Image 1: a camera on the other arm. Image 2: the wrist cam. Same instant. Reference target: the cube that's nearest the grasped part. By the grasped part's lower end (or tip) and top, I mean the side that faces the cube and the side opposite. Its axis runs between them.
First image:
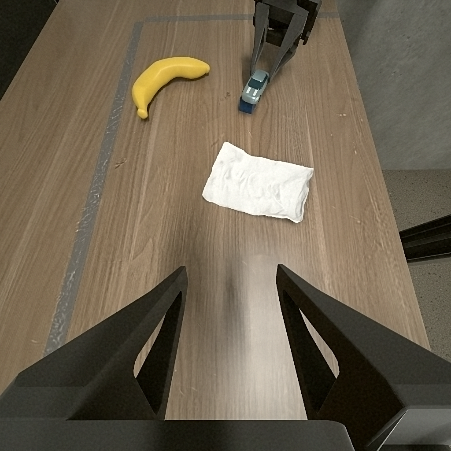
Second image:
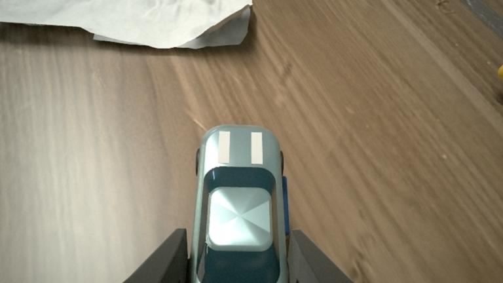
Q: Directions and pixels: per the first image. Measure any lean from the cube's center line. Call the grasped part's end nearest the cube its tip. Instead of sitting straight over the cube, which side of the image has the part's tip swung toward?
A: Left
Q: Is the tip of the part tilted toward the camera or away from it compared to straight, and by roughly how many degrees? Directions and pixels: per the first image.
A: Away from the camera, 2°
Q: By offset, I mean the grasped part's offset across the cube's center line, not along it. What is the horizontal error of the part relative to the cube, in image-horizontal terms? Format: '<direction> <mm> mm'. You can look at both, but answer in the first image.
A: right 10.2 mm
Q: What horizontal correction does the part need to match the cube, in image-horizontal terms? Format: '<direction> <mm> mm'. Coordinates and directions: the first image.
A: left 10.2 mm
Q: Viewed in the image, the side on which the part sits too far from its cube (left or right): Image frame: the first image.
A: Right
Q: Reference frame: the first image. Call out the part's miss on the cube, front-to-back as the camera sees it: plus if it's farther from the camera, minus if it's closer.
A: +7.9 mm
